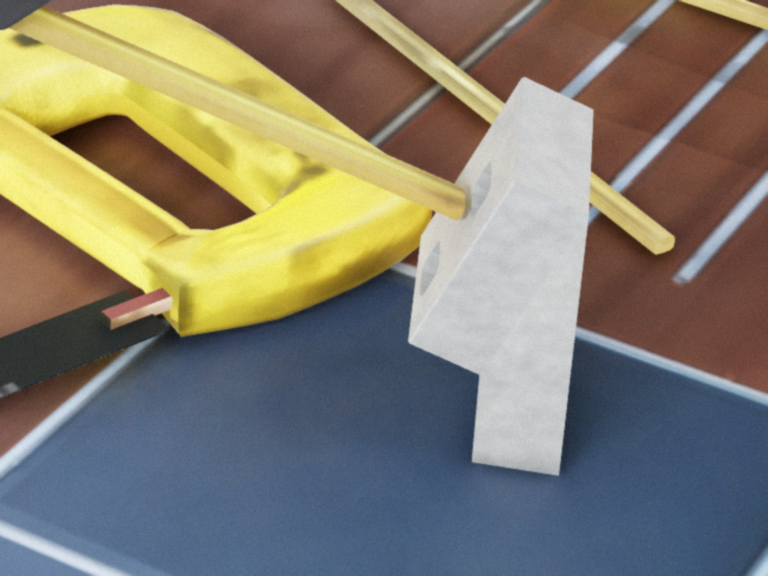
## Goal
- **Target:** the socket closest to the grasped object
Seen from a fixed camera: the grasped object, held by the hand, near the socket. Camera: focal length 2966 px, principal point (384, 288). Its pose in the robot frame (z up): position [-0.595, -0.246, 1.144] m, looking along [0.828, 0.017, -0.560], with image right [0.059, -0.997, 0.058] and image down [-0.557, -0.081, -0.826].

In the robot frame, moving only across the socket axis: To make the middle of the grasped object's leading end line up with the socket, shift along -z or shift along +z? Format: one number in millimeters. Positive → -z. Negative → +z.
-6.5
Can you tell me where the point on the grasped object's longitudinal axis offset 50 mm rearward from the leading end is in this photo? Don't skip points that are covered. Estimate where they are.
(271, 123)
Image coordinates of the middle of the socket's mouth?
(481, 189)
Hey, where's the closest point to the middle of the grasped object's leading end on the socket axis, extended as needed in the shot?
(473, 185)
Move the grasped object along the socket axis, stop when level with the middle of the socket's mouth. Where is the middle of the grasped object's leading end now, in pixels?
(467, 207)
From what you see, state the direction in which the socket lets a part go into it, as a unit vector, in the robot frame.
[0.00, -0.92, -0.40]
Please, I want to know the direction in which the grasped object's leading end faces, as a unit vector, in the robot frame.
[0.11, -0.90, -0.43]
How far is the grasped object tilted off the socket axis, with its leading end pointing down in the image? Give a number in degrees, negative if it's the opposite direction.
-1
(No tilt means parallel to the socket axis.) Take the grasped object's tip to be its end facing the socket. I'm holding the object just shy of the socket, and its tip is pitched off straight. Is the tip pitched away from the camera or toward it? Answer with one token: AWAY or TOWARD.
AWAY
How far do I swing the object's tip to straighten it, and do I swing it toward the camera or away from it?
6°, toward the camera
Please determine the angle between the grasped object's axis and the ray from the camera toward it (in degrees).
71°
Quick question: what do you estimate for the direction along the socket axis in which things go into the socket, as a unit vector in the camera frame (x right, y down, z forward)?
[0.89, 0.40, 0.21]
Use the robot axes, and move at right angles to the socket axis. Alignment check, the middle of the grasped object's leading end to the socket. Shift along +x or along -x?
-x
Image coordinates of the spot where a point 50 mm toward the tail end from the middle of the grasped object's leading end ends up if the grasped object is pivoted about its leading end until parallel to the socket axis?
(269, 116)
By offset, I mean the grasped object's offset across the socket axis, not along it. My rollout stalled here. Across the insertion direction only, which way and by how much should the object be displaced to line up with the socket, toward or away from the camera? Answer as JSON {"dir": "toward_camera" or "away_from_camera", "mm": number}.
{"dir": "toward_camera", "mm": 5.0}
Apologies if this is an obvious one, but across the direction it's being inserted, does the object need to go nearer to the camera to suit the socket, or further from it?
nearer
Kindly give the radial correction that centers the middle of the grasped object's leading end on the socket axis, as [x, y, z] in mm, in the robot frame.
[-1.7, -2.8, 6.5]
